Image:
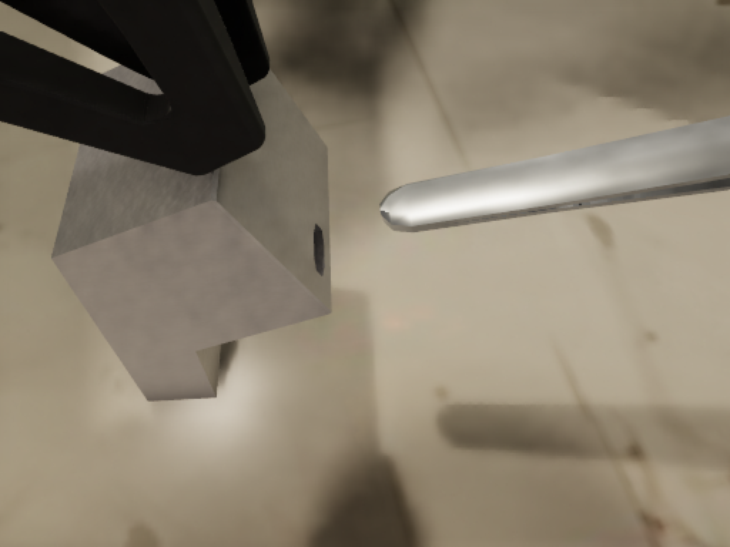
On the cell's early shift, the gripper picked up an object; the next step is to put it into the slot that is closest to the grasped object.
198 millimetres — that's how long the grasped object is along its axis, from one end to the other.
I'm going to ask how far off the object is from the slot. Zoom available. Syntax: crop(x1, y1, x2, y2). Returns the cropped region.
crop(240, 0, 660, 420)
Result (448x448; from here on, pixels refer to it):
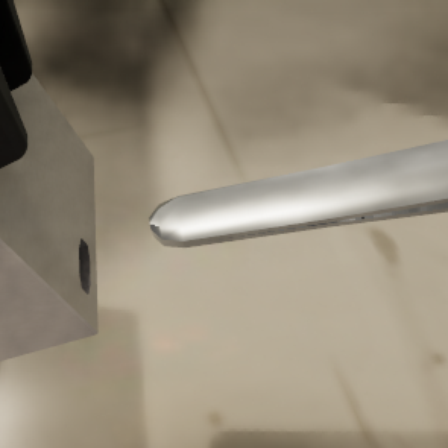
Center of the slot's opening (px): (84, 266)
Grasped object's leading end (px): (151, 226)
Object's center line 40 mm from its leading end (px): (361, 190)
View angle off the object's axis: 83 deg
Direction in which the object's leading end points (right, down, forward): [-0.98, 0.16, 0.15]
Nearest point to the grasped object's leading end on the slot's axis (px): (157, 243)
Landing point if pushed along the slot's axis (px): (78, 250)
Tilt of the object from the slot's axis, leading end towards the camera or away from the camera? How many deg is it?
Towards, 9 deg
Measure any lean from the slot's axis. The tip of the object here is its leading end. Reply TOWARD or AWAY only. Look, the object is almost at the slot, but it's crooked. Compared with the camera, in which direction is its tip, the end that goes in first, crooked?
TOWARD
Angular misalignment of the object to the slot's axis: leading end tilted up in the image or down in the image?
Up
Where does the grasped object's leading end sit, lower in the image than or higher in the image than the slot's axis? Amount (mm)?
Higher, 3.4 mm
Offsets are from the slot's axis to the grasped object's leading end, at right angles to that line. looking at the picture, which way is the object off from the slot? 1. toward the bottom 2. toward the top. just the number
2
